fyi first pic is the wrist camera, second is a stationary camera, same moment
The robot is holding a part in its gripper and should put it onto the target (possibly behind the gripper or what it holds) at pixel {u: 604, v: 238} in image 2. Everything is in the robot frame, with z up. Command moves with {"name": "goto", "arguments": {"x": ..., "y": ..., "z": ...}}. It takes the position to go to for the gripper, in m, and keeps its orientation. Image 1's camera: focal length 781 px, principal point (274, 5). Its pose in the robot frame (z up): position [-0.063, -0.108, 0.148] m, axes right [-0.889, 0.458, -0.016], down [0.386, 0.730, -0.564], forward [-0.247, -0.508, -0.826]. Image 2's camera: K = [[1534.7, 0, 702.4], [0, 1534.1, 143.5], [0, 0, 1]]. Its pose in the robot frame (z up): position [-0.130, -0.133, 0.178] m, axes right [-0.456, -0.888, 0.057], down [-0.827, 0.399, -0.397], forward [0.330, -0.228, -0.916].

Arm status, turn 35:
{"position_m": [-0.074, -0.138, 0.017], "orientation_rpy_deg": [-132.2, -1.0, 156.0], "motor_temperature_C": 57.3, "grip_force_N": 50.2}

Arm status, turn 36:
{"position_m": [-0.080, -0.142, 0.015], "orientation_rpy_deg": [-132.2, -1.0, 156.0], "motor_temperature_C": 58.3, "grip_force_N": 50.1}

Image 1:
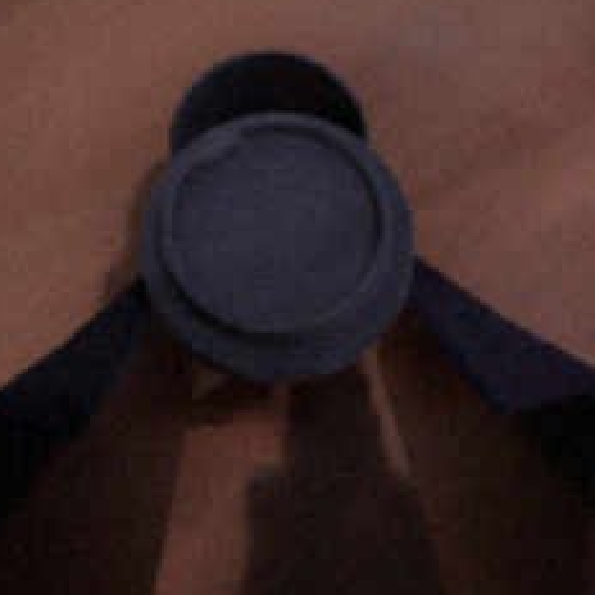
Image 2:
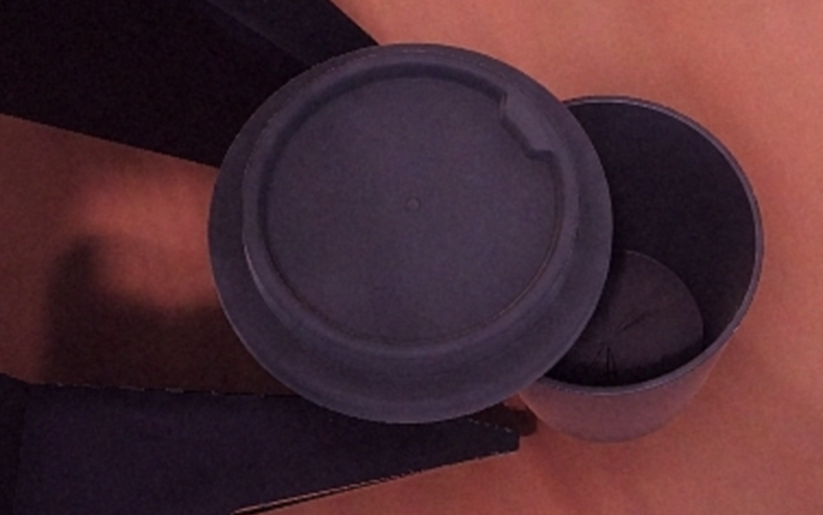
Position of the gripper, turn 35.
[-0.074, -0.138, 0.017]
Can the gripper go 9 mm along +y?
{"name": "goto", "arguments": {"x": -0.080, "y": -0.133, "z": 0.015}}
